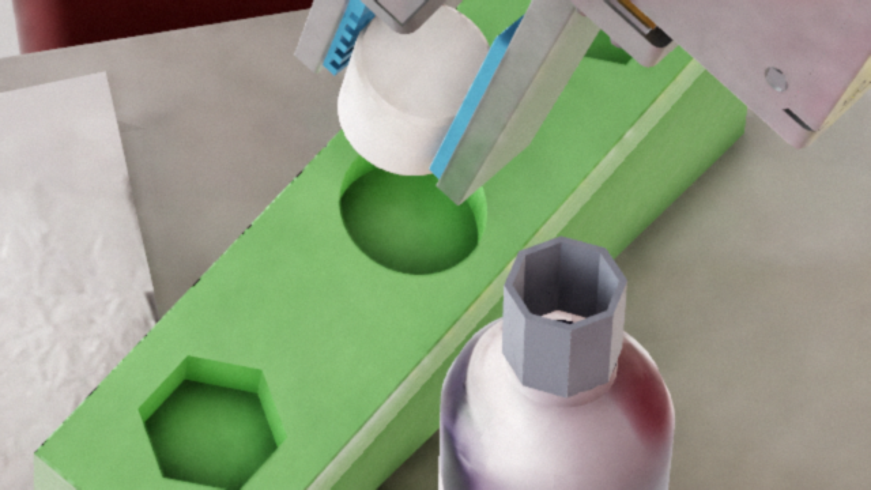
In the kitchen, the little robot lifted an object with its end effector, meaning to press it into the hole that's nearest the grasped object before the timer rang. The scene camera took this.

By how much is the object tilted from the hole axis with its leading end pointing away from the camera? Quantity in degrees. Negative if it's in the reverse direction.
-2
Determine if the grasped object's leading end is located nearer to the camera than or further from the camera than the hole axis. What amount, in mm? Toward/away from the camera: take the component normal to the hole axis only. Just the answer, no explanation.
further, 4 mm
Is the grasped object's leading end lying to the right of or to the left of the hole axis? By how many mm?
left, 6 mm
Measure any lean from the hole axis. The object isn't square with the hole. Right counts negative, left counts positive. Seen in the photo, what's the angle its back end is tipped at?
-3°
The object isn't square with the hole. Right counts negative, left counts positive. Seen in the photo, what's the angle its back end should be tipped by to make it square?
3°
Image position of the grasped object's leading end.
x=405, y=113
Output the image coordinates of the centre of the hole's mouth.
x=413, y=205
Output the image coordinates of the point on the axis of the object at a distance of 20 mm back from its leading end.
x=423, y=67
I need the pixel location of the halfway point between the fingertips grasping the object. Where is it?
x=414, y=96
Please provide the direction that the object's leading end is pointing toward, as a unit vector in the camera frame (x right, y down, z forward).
[-0.17, 0.40, 0.90]
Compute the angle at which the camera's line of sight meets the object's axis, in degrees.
28 deg
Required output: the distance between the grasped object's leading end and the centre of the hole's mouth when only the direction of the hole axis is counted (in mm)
32 mm
